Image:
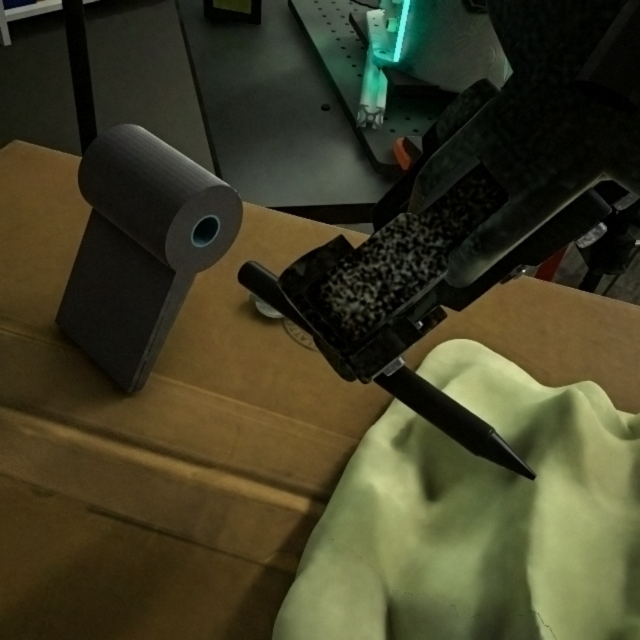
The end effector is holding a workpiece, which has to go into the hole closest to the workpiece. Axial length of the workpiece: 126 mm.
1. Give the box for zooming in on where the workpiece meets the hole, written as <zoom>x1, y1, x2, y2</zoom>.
<zoom>150, 170, 310, 330</zoom>
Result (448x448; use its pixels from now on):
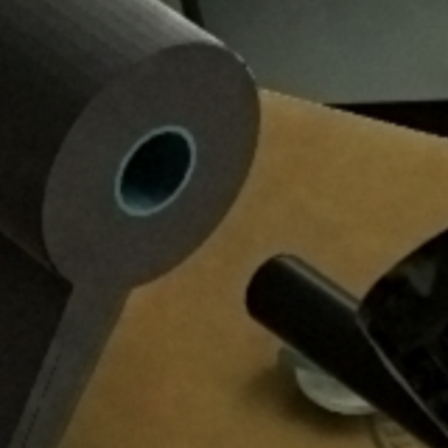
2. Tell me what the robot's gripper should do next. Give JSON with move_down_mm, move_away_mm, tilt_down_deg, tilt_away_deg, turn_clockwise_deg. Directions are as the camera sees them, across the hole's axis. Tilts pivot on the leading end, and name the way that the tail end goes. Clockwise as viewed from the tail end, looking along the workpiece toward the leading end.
{"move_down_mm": -3.3, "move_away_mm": -3.0, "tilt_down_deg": 1, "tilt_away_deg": 1, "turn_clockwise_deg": 0}
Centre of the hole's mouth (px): (156, 171)
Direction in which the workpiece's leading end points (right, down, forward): [-0.73, -0.52, 0.44]
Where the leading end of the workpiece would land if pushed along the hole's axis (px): (153, 197)
